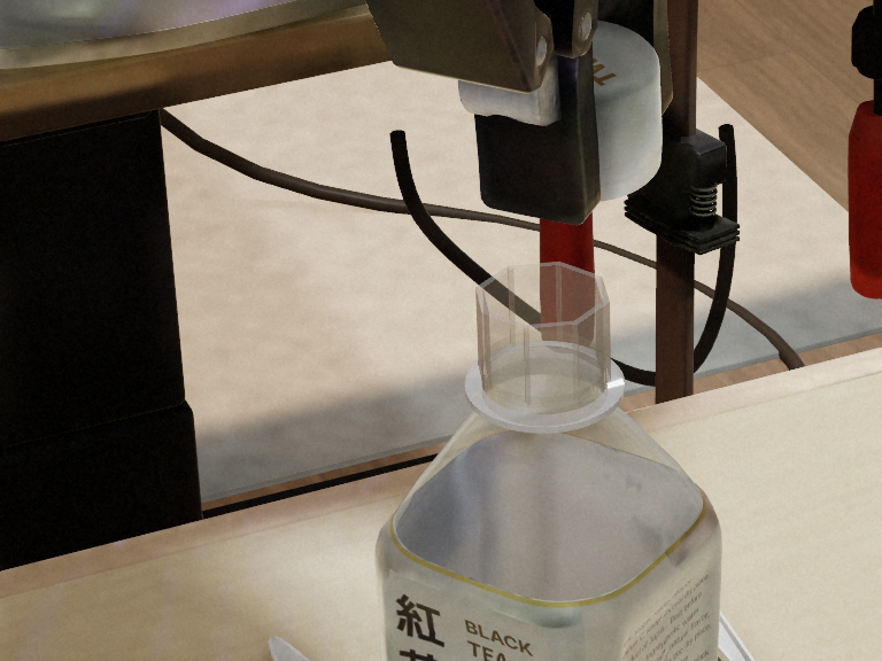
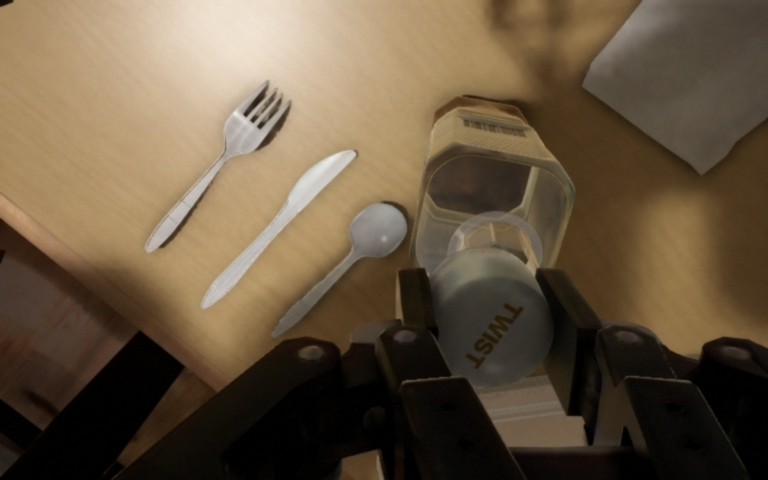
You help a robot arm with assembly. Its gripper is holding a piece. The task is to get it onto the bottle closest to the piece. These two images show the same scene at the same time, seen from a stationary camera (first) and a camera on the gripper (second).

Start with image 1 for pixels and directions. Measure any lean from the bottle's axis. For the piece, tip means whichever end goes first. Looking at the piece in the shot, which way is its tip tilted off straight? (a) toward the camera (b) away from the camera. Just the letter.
b
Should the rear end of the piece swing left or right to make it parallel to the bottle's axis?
Left
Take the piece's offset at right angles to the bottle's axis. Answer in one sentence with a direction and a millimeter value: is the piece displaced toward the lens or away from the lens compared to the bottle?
It is displaced 5 mm away from the lens.
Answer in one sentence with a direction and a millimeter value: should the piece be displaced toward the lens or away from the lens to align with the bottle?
It should be displaced 5 mm toward the lens.
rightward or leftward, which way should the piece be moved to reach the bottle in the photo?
leftward
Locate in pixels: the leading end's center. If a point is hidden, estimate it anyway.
(579, 154)
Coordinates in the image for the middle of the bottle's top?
(542, 294)
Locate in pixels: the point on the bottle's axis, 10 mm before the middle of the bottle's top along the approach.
(541, 249)
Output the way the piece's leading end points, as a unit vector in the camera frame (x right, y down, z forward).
[0.01, 0.79, 0.61]
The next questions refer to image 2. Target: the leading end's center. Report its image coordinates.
(478, 302)
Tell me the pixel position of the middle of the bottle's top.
(498, 279)
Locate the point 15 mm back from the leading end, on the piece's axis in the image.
(487, 324)
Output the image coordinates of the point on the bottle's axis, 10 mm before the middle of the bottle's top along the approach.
(500, 292)
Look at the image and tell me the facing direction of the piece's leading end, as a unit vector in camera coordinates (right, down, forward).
[0.00, -0.27, 0.96]
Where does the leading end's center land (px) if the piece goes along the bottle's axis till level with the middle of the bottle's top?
(475, 263)
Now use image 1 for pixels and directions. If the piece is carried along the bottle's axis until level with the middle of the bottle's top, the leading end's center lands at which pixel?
(581, 281)
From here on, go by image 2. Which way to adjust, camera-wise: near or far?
Far.
